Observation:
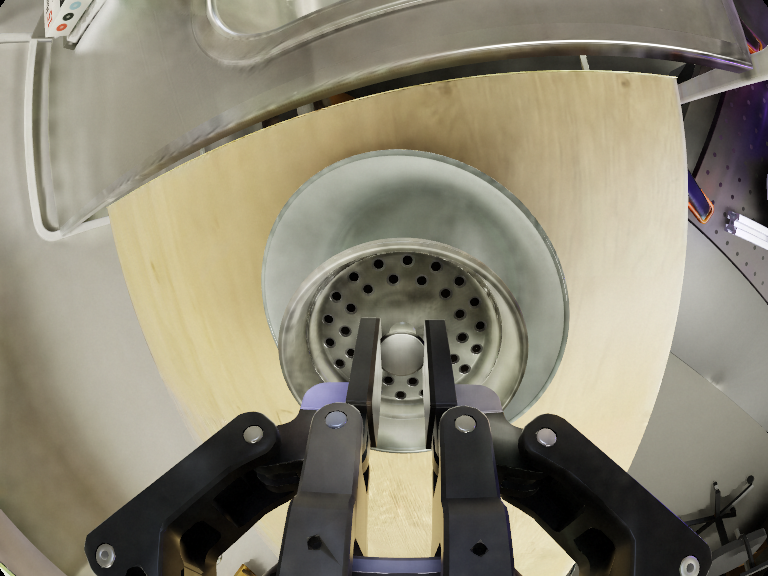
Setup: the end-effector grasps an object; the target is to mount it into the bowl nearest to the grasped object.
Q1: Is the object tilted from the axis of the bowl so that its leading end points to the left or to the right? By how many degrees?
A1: 16° left

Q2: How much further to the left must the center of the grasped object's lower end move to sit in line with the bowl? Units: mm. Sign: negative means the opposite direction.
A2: 16.1

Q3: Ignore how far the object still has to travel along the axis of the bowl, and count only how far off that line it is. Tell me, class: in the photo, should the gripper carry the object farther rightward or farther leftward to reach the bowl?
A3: It should carry it farther leftward.

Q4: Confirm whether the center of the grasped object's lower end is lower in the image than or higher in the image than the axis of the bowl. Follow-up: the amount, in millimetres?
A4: 20.5 mm higher

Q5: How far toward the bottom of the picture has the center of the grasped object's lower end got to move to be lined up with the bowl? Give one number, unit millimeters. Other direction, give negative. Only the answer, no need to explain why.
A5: 20.5
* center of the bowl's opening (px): (395, 326)
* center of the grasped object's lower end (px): (403, 334)
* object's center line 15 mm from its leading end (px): (403, 355)
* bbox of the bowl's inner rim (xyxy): [264, 155, 564, 443]
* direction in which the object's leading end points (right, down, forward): [0.07, -0.35, 0.93]
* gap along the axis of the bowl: 41.4 mm
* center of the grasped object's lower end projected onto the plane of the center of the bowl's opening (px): (427, 294)
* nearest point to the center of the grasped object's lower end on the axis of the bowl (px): (365, 370)
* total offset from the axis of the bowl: 26.1 mm
